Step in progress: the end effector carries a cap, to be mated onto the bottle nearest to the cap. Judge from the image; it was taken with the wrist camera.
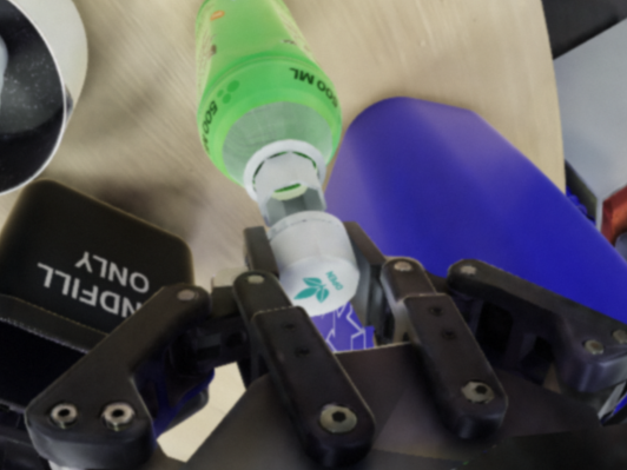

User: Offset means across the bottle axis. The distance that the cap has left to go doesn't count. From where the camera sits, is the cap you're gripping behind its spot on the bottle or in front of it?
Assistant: Behind
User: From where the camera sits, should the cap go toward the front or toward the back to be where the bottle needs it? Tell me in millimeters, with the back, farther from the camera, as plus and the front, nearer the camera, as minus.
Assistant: -6.1 mm
